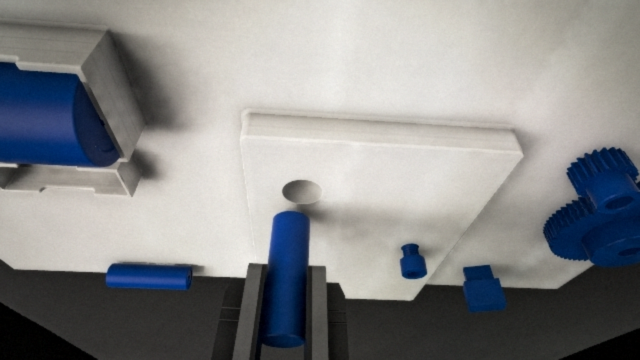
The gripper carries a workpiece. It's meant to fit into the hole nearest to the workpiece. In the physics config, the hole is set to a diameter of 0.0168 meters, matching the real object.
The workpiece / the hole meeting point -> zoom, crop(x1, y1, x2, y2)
crop(150, 100, 400, 350)
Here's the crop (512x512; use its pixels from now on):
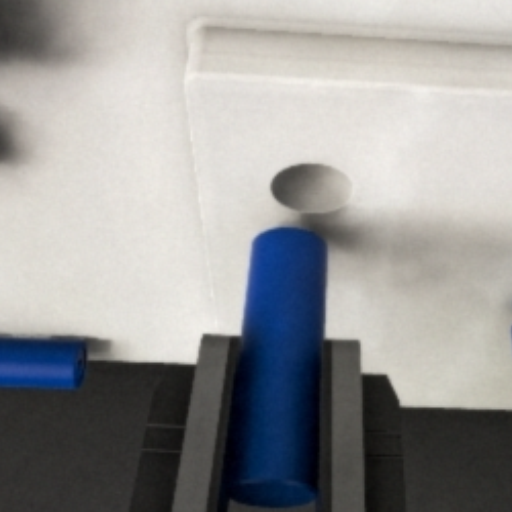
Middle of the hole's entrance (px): (312, 189)
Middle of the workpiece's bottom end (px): (290, 247)
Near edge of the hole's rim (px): (314, 164)
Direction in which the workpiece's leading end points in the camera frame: [0.02, -0.78, 0.63]
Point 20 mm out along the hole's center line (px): (308, 274)
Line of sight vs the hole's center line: 53 degrees
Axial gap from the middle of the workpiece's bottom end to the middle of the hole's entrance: 8 mm
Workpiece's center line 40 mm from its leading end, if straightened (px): (277, 440)
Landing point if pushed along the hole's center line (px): (291, 217)
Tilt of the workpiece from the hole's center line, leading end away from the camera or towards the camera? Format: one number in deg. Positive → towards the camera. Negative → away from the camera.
0
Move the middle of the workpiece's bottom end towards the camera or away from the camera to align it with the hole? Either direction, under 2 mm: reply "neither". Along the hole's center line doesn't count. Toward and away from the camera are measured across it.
Towards
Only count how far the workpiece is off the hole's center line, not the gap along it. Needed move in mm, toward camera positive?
10 mm
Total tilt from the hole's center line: 1 degree
